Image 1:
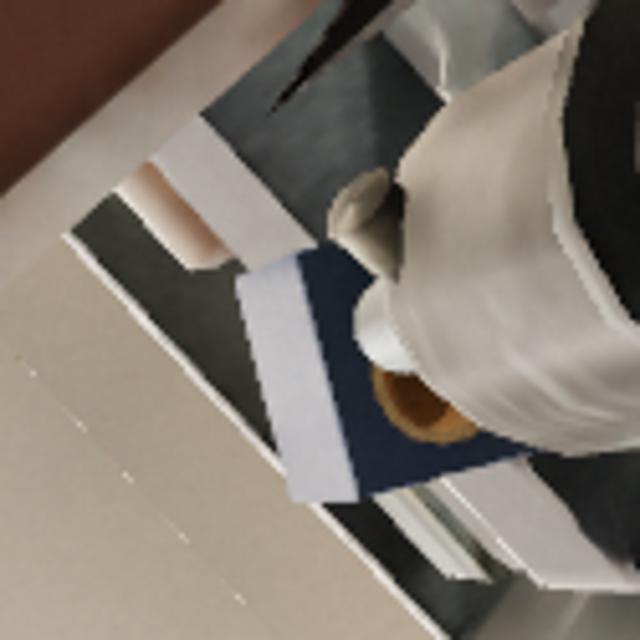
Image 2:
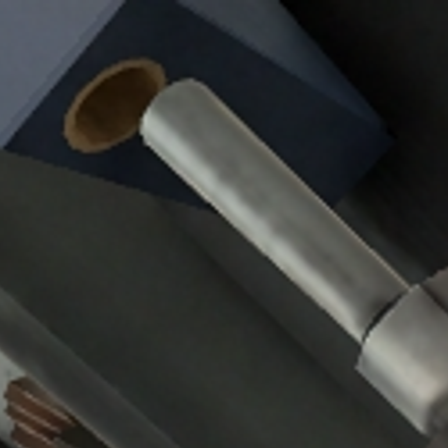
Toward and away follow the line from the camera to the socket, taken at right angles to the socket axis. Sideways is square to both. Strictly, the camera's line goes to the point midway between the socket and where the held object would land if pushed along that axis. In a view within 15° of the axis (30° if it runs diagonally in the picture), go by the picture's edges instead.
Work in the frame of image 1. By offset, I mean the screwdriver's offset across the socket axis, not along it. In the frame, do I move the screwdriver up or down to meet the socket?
down
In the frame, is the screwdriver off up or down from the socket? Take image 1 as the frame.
up
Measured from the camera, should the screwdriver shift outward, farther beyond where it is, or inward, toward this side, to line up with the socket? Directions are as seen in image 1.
Outward
